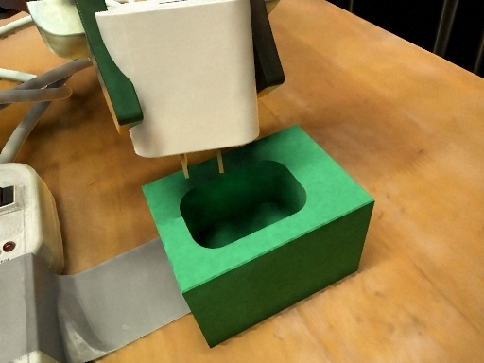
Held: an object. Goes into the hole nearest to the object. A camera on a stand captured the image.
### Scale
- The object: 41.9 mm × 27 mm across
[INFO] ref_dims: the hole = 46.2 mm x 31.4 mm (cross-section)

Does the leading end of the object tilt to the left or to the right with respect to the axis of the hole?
left
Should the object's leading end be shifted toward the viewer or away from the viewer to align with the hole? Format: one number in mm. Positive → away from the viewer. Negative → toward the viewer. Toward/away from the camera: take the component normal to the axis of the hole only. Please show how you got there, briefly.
Leading end at (204,173), hole at (242,199)
Gap along the axis ≈ 10.6 mm
Pushed straight in, it lands at (209,192)
Its miss has a component of 14.5 px away from the viewer
Scale that way ≈ 1.91 px/mm
Offset = 14.5 / 1.91 = 7.6 mm
=> -7.6
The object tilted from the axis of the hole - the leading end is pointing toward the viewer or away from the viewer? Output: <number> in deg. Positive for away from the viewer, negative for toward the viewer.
-13
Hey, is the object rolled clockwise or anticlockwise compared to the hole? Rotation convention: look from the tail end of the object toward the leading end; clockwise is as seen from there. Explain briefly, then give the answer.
Across its leading end, its midline runs from (185,176) to (223,170)
Matched to the hole, that would run from (186,179) to (222,168)
So it's rolled about 17° clockwise
=> clockwise
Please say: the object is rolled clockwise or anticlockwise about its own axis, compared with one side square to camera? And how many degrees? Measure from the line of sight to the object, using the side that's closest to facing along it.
clockwise, 3 degrees
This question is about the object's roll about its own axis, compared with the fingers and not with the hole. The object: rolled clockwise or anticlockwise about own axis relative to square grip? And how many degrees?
clockwise, 18 degrees
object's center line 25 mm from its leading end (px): (193,110)
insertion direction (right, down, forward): [0.11, 0.68, 0.72]
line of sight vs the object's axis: 59 degrees
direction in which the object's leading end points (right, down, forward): [0.09, 0.83, 0.54]
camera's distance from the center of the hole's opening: 13.5 cm
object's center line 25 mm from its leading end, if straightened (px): (190,119)
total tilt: 13 degrees
